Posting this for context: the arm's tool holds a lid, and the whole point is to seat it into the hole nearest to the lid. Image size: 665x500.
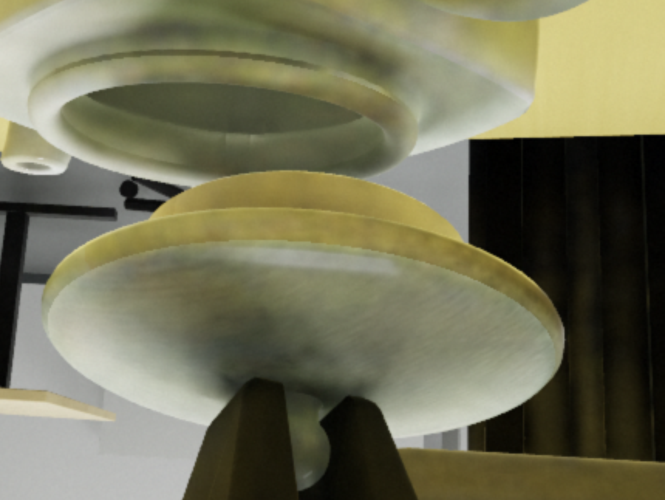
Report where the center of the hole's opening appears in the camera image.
[220, 143]

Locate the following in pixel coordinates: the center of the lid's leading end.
[302, 254]

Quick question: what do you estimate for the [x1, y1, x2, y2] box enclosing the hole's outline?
[54, 84, 385, 185]

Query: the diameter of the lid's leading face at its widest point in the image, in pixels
325

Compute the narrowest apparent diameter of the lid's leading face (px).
151

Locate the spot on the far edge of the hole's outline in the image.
[223, 185]

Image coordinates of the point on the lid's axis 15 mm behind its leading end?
[294, 378]

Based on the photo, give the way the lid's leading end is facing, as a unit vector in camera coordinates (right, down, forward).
[0.10, -0.85, 0.51]

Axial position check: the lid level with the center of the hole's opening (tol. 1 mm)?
no

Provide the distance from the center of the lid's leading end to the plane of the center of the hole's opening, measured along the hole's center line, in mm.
14.8

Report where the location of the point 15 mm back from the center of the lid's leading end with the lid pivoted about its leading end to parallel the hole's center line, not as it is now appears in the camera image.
[296, 387]

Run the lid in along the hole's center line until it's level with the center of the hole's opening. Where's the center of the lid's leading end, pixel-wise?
[308, 130]

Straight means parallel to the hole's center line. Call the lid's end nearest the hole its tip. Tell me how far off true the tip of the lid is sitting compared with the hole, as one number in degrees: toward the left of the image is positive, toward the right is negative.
-2°

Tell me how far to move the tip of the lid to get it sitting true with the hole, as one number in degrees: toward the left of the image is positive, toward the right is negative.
2°

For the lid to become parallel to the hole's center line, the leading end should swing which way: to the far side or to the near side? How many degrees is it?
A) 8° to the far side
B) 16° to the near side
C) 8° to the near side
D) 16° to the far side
B

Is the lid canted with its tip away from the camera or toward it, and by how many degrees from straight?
Tip away from the camera, 16°

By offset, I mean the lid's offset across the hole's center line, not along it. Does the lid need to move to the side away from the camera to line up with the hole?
Yes

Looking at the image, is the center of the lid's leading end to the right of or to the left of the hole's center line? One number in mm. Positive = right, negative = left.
10.5
